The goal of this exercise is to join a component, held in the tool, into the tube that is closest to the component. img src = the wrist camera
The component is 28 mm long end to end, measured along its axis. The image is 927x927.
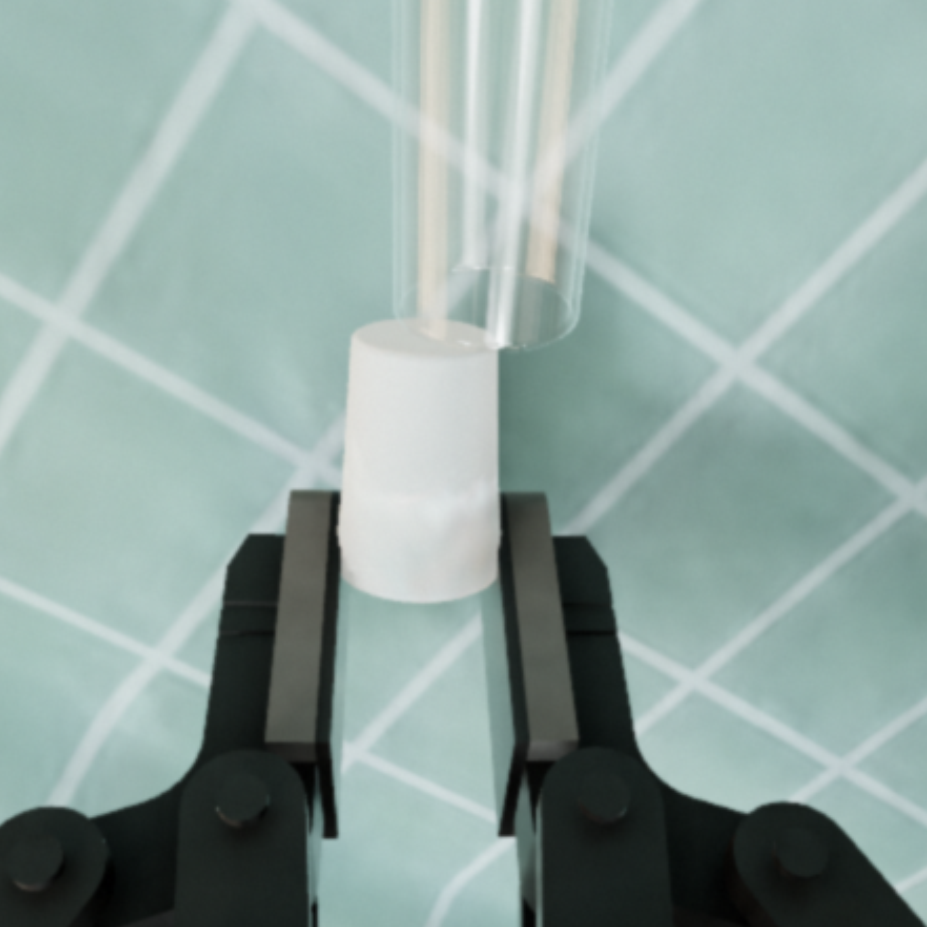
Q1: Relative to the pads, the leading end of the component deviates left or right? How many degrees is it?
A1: 0 deg
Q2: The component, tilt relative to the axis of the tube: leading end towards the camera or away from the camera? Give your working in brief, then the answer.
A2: Leading end at [424, 334]
20 mm back along its center line: [420, 504]
If it were straight, that would be at [422, 486]
The difference has a component of 21.1 px towards the camera
At about 4.89 px/mm, that's 21.1 / 4.89 = 4.3 mm
Its back end leans asin(4.3 / 20) = 12° that way, so its leading end points away from the camera
So: away
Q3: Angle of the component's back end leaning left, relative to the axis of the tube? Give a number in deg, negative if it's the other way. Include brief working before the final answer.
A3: Leading end at [424, 334]
20 mm back along its center line: [420, 504]
If it were straight, that would be at [422, 486]
The difference has a component of 0.7 px left
At about 8.46 px/mm, that's 0.7 / 8.46 = 0.1 mm
Its back end leans asin(0.1 / 20) = 0° that way
So: 0
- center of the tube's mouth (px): [485, 309]
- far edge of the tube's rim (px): [485, 273]
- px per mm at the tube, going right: 9.3
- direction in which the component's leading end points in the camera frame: [0.04, -0.89, -0.45]
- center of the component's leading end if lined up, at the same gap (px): [484, 336]
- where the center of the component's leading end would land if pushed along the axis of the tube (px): [425, 308]
